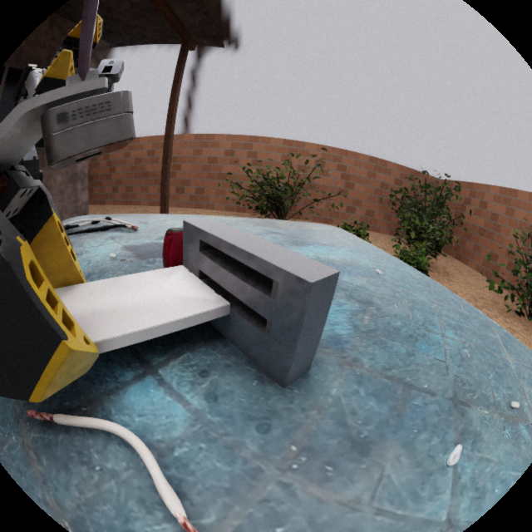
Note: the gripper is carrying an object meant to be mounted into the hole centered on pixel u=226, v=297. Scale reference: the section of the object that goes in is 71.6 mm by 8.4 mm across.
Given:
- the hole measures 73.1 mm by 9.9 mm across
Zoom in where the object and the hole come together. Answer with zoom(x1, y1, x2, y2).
zoom(0, 150, 330, 480)
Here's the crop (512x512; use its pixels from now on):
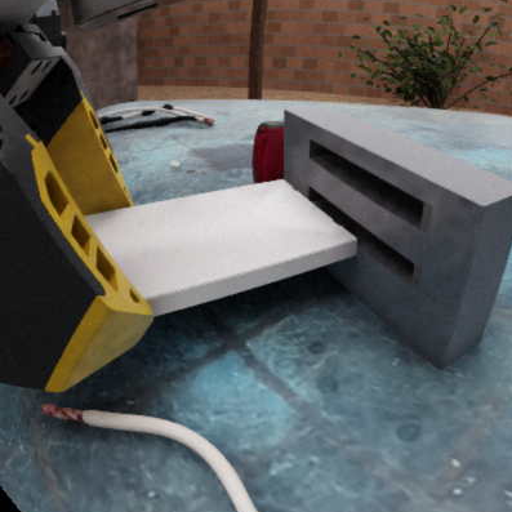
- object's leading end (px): [315, 211]
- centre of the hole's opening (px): [351, 229]
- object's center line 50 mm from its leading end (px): [213, 234]
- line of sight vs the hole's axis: 60°
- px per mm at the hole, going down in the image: 2.5
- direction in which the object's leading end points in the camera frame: [0.71, -0.15, 0.69]

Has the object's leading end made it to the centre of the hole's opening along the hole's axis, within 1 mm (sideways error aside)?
yes
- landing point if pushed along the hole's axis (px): [314, 211]
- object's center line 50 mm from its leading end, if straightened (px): [213, 236]

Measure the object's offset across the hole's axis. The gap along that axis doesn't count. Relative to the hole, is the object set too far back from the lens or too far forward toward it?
Too far back from the lens, 28.7 mm.

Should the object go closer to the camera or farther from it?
Closer

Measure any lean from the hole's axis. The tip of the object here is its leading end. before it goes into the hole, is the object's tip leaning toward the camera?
no

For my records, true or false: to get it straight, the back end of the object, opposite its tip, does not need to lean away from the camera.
False

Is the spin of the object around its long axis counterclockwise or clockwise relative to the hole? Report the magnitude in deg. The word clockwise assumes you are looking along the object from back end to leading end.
counterclockwise, 1°

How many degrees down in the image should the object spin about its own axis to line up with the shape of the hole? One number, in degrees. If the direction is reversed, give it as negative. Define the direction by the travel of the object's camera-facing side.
1
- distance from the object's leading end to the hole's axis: 31.0 mm
